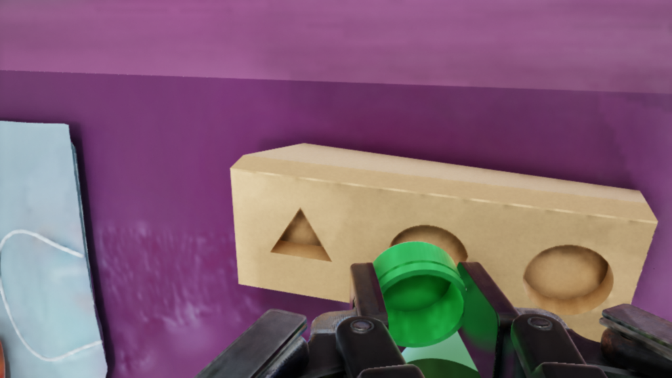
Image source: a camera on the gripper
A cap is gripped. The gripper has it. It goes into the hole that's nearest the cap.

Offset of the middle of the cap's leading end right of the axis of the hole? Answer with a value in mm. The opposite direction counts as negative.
-4.7

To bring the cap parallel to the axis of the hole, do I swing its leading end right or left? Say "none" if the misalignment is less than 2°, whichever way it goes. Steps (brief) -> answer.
Leading end at (410, 276)
10 mm back along its center line: (416, 296)
If it were straight, that would be at (406, 295)
The difference has a component of 9.5 px right
At about 3.33 px/mm, that's 9.5 / 3.33 = 2.9 mm
Its tail end leans asin(2.9 / 10) = 17° that way, so its leading end points left
Answer: Right

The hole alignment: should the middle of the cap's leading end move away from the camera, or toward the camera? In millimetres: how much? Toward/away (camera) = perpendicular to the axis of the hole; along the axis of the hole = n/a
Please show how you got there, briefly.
Leading end at (410, 276), hole at (427, 260)
Gap along the axis ≈ 33.2 mm
Pushed straight in, it lands at (420, 225)
Its miss has a component of 32.6 px toward the camera
Scale that way ≈ 2.24 px/mm
Offset = 32.6 / 2.24 = 14.6 mm
Answer: Away, 14.6 mm

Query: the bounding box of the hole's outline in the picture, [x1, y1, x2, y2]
[387, 225, 468, 293]

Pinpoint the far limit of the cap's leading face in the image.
(404, 310)

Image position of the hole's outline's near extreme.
(433, 225)

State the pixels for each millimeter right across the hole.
2.6

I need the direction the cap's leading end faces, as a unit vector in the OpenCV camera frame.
[-0.05, -0.47, 0.88]
